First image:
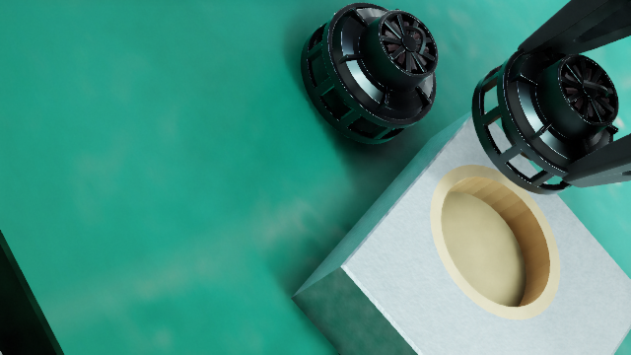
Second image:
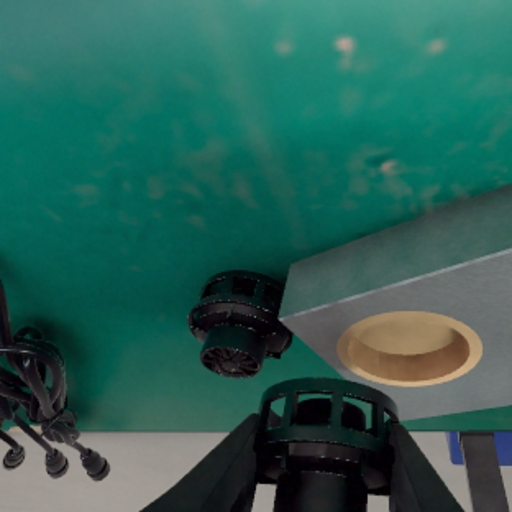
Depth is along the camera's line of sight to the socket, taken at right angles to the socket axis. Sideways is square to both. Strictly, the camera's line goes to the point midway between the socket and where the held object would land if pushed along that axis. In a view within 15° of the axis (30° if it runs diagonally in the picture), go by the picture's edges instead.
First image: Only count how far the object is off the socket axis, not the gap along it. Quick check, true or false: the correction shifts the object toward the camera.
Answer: True

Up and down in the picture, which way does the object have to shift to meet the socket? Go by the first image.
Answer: Down
